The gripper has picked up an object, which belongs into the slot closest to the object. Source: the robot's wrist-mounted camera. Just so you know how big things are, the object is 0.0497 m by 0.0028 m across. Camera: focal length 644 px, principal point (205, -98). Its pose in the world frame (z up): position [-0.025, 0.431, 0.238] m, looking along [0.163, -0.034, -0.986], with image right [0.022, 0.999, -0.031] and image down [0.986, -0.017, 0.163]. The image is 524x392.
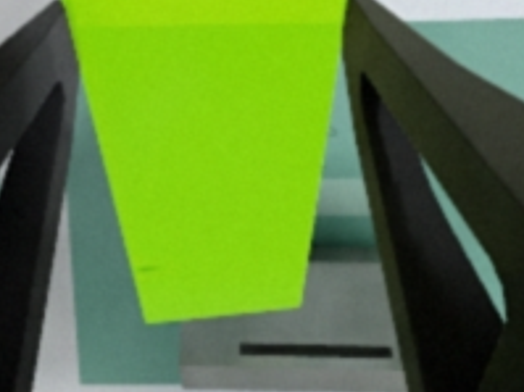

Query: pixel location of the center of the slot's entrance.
(315, 350)
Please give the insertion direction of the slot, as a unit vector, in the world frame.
[0.86, 0.00, -0.51]
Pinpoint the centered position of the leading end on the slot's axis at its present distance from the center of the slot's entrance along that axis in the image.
(320, 330)
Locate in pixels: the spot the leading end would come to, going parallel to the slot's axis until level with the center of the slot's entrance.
(224, 331)
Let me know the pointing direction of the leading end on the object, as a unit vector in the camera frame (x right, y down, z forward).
[0.03, 0.77, 0.63]
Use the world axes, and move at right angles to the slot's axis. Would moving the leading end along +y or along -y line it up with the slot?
+y
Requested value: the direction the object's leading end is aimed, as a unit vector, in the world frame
[0.87, 0.00, -0.50]
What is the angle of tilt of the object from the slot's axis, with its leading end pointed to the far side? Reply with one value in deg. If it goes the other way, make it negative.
-1
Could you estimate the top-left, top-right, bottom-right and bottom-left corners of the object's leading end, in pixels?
(146, 314), (297, 298), (299, 307), (146, 324)
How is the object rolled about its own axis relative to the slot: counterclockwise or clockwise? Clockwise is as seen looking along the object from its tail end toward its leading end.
counterclockwise
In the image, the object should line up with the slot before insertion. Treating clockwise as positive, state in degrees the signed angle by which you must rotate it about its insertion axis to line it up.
+6°
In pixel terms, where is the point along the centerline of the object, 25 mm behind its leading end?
(221, 279)
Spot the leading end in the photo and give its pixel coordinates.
(223, 311)
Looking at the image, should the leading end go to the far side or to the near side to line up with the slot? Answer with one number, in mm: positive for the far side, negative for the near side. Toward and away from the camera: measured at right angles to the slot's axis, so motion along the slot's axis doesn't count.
-0.4
